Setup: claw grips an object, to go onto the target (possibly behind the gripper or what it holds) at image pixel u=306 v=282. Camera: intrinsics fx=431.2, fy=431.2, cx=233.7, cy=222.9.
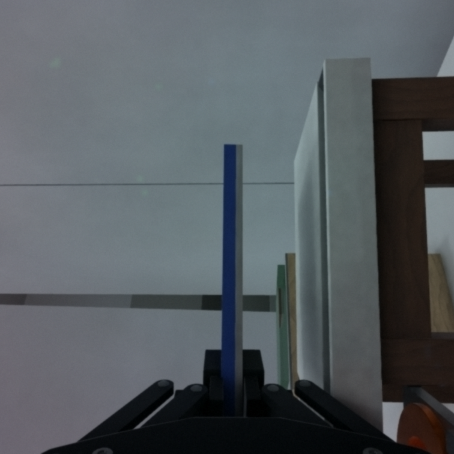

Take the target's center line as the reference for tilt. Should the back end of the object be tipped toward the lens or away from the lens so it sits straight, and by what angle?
Away from the lens, 6°
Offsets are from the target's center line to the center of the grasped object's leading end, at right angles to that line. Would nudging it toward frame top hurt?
No
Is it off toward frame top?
No
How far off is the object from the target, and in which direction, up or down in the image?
6 mm down
